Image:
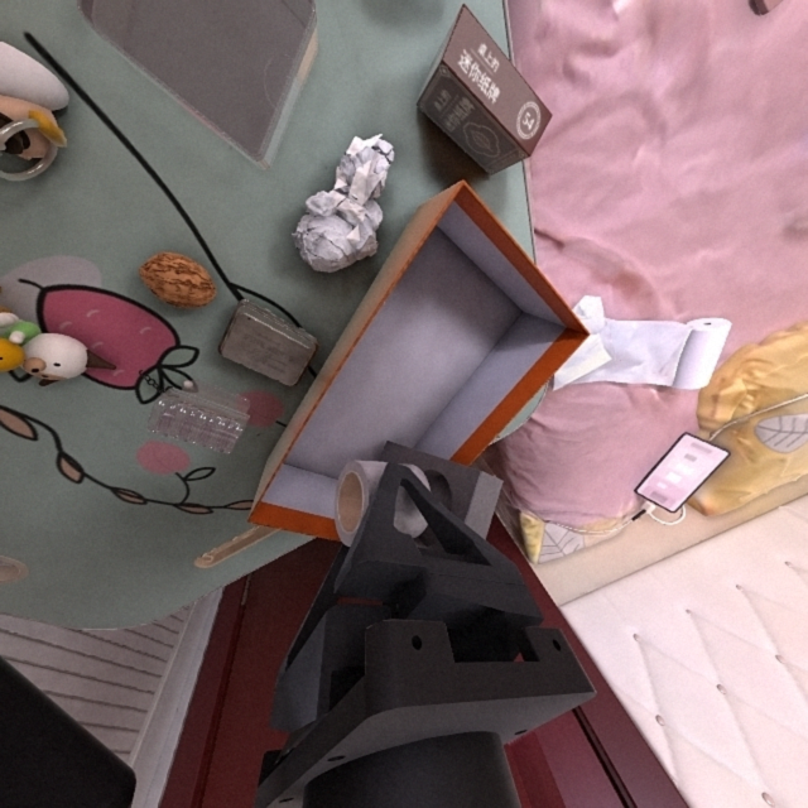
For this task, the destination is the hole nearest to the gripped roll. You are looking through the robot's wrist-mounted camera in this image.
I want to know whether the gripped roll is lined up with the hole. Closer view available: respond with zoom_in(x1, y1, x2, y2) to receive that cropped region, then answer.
zoom_in(310, 420, 520, 630)
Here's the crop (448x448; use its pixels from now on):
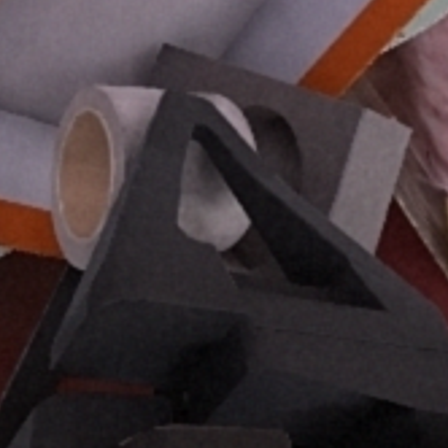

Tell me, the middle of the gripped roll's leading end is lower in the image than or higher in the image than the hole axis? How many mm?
1.1 mm higher

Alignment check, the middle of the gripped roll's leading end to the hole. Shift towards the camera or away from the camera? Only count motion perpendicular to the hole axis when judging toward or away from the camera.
Away

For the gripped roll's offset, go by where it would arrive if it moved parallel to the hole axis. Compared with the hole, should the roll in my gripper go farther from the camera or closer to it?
It should go farther from the camera.
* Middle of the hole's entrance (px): (243, 182)
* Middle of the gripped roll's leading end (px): (210, 169)
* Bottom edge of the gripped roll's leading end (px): (204, 248)
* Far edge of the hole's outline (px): (198, 168)
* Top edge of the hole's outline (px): (262, 105)
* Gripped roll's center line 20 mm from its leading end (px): (156, 170)
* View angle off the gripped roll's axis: 53 degrees
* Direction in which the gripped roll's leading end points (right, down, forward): [0.80, 0.19, 0.56]
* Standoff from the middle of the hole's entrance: 16.8 mm
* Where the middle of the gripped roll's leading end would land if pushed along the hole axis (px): (250, 181)
